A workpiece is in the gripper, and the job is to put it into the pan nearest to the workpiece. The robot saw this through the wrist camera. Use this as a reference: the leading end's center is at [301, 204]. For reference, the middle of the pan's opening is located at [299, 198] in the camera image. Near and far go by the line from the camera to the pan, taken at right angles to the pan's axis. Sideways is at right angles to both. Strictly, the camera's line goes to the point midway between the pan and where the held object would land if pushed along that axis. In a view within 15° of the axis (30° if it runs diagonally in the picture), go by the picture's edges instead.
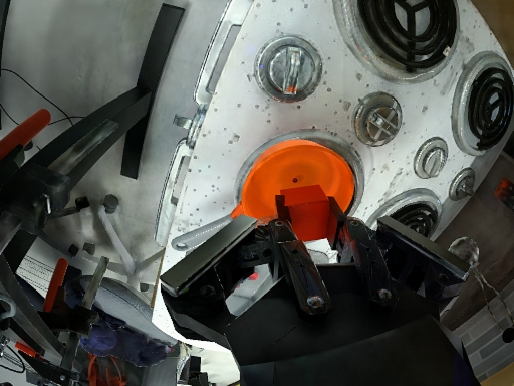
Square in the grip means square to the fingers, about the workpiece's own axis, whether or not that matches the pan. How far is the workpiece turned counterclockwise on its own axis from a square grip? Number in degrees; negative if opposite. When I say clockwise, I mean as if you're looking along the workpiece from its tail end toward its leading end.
10.1
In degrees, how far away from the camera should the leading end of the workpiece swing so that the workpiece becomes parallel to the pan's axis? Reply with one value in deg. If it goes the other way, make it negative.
-13.3
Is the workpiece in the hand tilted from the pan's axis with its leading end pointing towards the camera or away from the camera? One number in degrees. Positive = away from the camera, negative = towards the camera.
13.3
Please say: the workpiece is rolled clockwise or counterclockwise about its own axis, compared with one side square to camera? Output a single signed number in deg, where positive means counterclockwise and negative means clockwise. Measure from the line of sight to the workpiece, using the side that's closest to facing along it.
-11.7
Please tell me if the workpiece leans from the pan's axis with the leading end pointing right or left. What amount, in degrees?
right, 0.3°
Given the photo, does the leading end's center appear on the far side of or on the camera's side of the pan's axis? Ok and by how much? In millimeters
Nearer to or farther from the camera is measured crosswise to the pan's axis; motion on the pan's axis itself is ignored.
0 mm
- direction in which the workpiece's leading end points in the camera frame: [0.02, -0.39, 0.92]
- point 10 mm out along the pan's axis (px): [302, 206]
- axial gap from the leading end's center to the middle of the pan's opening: 8 mm
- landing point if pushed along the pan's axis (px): [299, 198]
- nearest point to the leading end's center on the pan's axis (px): [302, 204]
